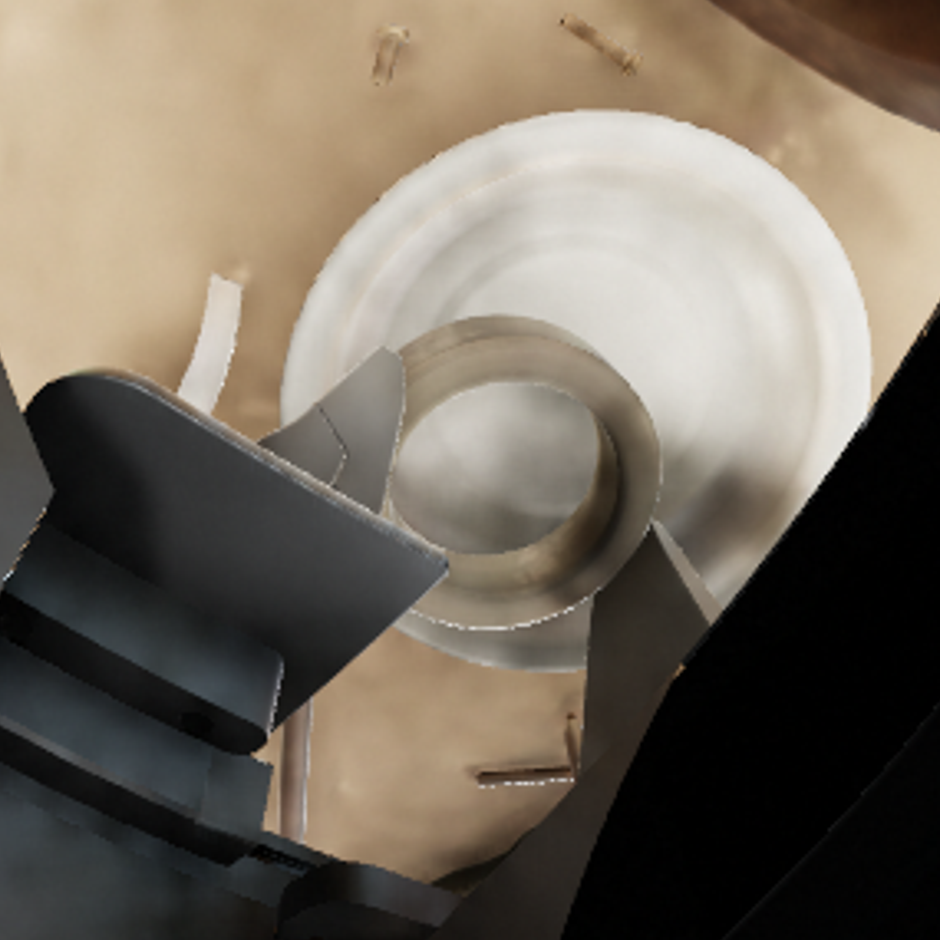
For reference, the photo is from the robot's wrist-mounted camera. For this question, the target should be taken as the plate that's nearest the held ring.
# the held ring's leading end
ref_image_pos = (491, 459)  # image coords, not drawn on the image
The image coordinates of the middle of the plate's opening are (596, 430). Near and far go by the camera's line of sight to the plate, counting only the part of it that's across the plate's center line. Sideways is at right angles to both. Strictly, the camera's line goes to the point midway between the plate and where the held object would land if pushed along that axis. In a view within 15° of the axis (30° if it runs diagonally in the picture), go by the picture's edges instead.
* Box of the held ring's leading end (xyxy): [340, 313, 634, 586]
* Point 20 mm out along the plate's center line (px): (626, 487)
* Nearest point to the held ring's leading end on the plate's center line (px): (599, 437)
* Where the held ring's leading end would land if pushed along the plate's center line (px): (489, 452)
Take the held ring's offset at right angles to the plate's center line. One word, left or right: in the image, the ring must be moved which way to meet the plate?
right
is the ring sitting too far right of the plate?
no
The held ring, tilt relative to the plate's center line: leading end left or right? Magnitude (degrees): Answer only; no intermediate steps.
4° left
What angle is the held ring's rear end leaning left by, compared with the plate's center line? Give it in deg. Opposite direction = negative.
-4
